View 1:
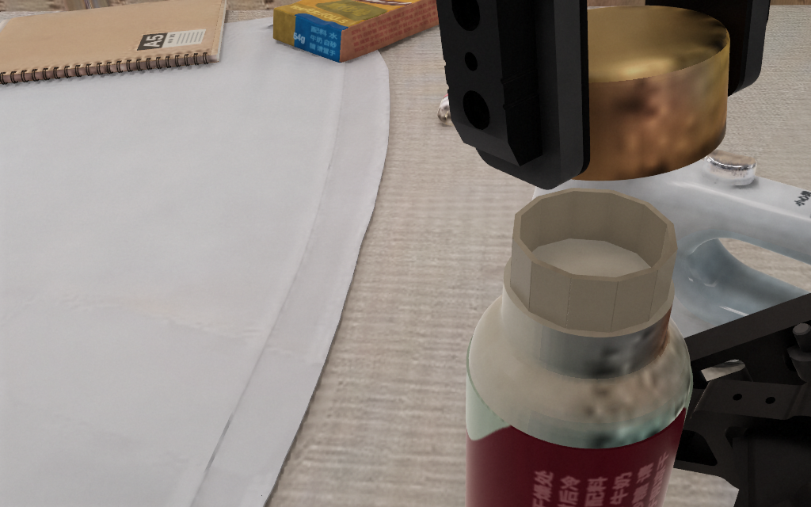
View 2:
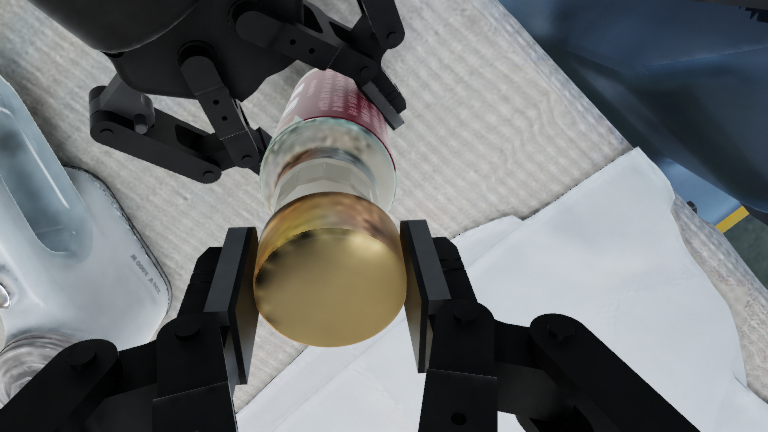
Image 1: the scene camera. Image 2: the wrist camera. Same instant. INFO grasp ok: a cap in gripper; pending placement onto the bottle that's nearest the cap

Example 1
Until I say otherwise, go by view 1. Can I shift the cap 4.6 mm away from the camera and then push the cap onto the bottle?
No. Swing the cap's rear end 7 degrees right and 4 degrees towards the camera, pivoting on its leading end. Then make that move, and push it straight on.
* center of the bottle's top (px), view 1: (594, 230)
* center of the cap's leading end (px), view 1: (610, 132)
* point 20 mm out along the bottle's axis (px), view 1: (603, 148)
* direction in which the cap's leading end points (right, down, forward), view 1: [0.15, 0.85, 0.51]
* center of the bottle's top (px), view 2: (324, 225)
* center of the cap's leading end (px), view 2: (330, 252)
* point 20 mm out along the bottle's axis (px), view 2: (321, 253)
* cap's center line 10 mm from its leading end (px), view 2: (331, 273)
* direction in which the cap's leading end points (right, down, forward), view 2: [-0.08, -0.53, 0.84]
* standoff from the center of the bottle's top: 26.0 mm
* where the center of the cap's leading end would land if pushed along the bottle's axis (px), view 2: (332, 214)
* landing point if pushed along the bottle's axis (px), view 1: (597, 243)
